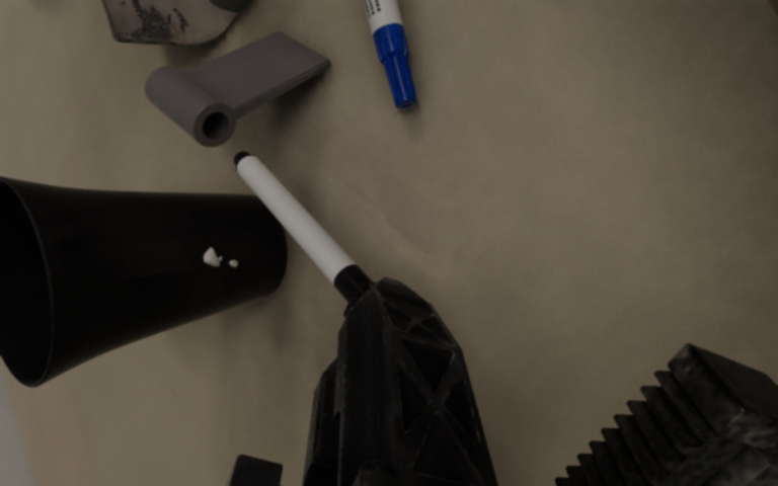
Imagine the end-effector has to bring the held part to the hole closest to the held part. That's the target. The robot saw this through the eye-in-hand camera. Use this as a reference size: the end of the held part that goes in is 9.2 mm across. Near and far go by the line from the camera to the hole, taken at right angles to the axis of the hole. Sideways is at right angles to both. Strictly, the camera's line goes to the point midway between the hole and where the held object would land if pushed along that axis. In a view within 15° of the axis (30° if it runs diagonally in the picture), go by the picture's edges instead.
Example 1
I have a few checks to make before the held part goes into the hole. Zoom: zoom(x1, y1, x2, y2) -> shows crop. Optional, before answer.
zoom(140, 70, 300, 230)
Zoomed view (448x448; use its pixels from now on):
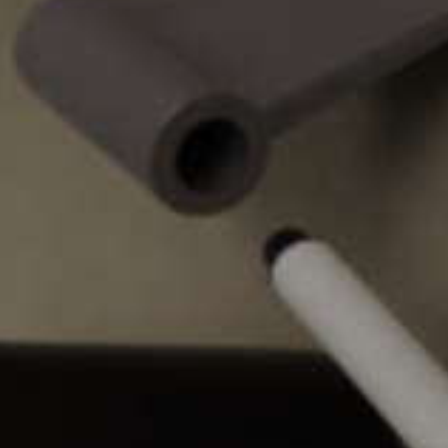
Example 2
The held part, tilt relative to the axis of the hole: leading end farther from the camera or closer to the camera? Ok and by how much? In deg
6° farther
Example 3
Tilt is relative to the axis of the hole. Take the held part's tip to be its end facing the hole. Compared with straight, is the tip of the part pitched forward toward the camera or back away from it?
The tip is pitched back away from the camera.
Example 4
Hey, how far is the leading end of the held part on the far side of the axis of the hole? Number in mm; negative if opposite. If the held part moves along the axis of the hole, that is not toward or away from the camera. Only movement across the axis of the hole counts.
-6
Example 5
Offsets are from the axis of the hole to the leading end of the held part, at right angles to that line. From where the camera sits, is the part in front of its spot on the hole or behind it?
in front
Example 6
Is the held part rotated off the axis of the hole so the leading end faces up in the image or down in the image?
up
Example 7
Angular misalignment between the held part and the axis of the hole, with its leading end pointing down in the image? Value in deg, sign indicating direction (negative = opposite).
-6
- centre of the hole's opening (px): [212, 156]
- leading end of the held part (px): [286, 250]
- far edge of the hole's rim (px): [237, 177]
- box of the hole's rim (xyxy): [175, 118, 248, 193]
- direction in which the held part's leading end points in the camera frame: [-0.60, -0.59, 0.54]
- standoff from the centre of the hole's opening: 30 mm
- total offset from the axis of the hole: 7 mm
